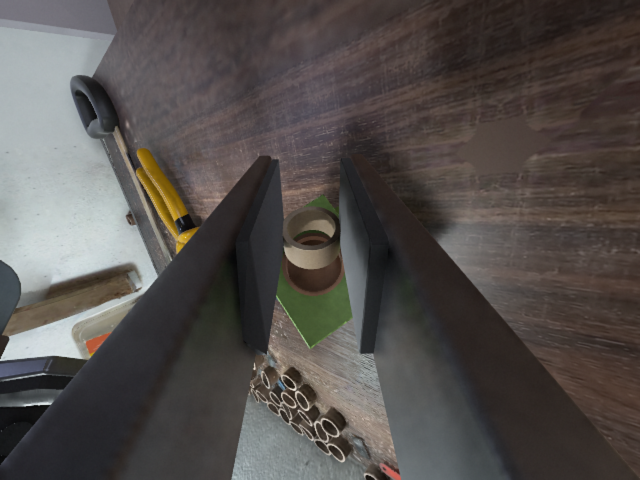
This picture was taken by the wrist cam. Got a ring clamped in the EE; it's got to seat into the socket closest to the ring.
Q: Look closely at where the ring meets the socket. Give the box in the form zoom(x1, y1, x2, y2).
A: zoom(240, 200, 370, 330)
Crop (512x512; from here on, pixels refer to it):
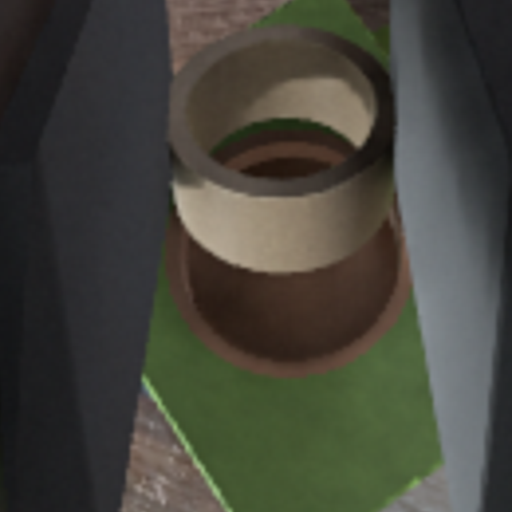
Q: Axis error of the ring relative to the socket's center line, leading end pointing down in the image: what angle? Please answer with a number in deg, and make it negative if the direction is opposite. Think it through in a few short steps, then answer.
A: Leading end at (284, 183)
10 mm back along its center line: (281, 112)
If it were straight, that would be at (280, 155)
The difference has a component of 46.8 px up in the image
At about 11.13 px/mm, that's 46.8 / 11.13 = 4.2 mm
Its back end leans asin(4.2 / 10) = 25° that way, so its leading end points down in the image
Answer: 25
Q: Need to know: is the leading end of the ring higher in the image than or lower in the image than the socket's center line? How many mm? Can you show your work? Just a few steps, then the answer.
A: Leading end at (284, 183), socket at (290, 249)
Gap along the axis ≈ 25.4 mm
Pushed straight in, it lands at (292, 235)
Its miss has a component of 13.6 px up in the image
Scale that way ≈ 8.46 px/mm
Offset = 13.6 / 8.46 = 1.6 mm
Answer: Higher, 1.6 mm
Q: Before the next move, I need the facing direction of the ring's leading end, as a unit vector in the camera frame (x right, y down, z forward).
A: [0.01, 0.64, 0.77]
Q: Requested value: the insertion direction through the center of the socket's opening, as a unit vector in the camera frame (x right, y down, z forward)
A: [0.01, 0.26, 0.97]
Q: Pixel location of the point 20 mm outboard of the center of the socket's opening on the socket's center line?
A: (284, 212)
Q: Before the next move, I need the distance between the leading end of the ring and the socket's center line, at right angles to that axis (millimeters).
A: 1.6 mm
